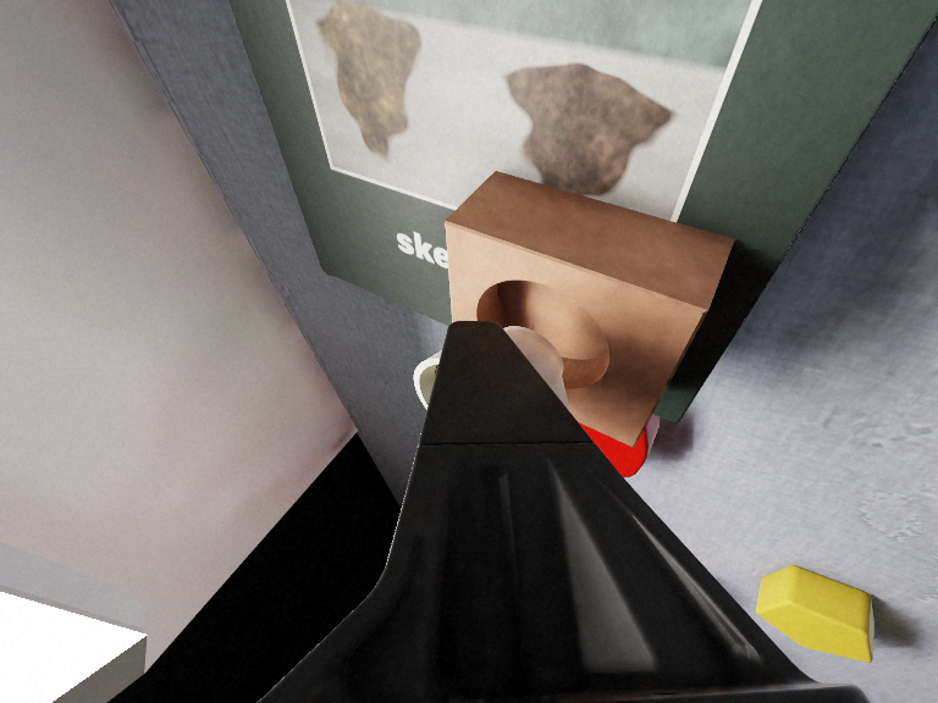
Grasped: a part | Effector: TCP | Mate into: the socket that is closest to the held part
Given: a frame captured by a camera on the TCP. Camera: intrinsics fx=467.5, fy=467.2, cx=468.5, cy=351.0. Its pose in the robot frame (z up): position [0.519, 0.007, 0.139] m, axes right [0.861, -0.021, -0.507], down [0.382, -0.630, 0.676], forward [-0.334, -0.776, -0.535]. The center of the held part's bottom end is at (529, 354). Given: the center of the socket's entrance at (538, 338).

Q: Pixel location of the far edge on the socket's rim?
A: (517, 372)

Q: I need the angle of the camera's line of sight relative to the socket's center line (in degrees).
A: 52°

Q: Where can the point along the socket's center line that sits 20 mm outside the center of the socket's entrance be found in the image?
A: (504, 392)

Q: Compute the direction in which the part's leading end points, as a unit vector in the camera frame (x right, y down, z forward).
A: [0.54, -0.67, 0.51]

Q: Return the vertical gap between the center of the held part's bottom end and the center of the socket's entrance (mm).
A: 4.8 mm

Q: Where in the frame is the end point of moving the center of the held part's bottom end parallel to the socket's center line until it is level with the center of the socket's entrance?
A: (536, 342)

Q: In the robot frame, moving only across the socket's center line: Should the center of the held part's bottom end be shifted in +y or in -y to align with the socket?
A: +y

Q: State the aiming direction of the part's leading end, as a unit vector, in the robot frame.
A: [0.04, 0.01, -1.00]

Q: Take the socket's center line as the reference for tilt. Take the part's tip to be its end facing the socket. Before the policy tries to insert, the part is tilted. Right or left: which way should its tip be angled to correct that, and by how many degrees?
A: Left, 2 degrees

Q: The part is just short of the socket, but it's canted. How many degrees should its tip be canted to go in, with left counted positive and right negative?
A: +2°

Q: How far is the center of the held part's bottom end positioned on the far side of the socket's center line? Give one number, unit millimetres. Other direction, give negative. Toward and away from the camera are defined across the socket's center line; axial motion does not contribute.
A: 1.9

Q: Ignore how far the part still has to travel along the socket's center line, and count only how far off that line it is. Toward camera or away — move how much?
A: 1.9 mm toward the camera.

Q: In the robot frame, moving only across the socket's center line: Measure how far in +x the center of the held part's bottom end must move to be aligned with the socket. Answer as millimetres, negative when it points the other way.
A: 0.4

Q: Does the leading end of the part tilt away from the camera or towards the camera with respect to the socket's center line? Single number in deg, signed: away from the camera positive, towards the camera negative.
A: -1

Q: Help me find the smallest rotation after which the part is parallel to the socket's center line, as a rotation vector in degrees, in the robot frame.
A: [-1, 2, 0]

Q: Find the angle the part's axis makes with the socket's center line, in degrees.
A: 2°
